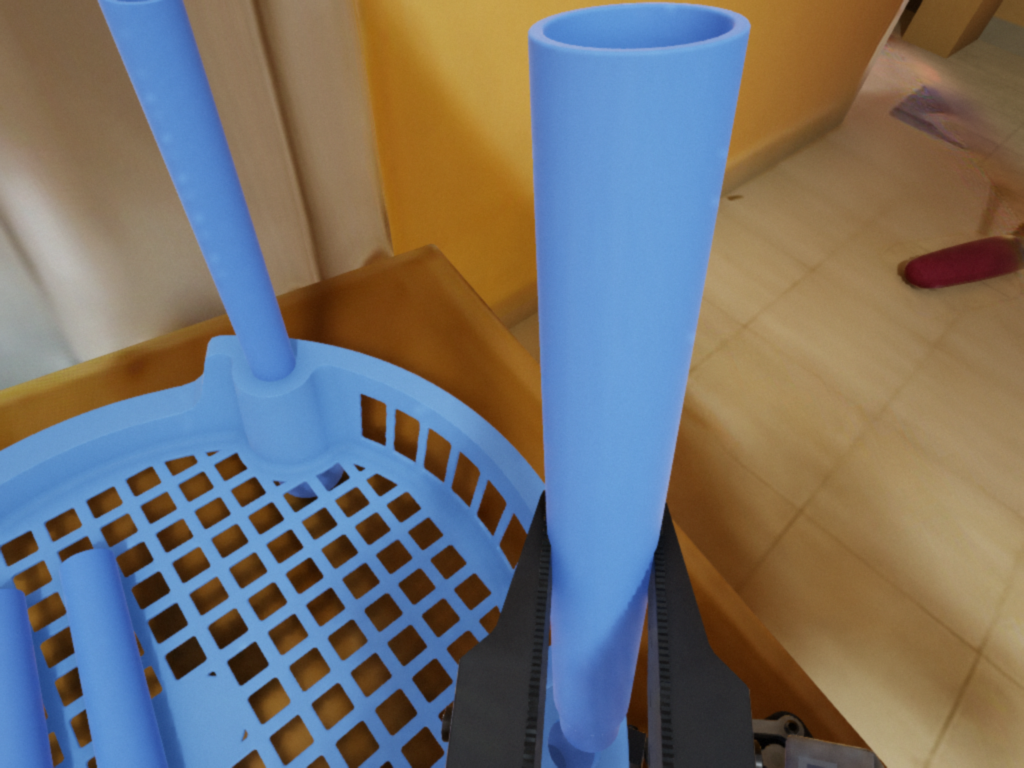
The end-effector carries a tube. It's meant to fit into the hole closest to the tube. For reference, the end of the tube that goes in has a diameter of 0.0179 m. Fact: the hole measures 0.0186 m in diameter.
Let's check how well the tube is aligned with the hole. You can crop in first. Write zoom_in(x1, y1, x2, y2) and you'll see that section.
zoom_in(500, 588, 680, 768)
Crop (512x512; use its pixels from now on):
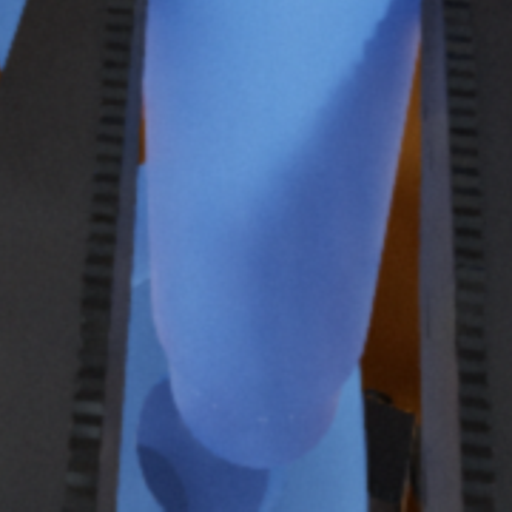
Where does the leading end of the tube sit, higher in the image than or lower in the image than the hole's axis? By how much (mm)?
higher, 2.2 mm
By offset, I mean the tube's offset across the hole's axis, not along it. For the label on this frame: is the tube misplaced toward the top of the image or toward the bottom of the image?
Top
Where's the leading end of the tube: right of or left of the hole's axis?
left
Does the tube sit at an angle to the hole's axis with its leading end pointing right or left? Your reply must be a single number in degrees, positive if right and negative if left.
8
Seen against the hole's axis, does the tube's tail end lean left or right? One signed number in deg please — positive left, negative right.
8
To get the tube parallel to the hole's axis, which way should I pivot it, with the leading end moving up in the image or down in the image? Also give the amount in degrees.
up, 10 degrees
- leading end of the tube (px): (254, 376)
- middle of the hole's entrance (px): (213, 443)
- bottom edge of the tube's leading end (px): (261, 472)
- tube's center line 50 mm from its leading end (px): (268, 164)
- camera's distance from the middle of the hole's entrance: 24.1 cm
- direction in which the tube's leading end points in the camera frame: [0.06, 0.74, 0.67]
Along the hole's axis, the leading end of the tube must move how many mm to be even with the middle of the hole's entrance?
Hard to tell when looking along the axis: about 26 to 51 mm. A side view would help.
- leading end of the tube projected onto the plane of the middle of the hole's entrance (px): (202, 422)
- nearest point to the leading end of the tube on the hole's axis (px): (266, 400)
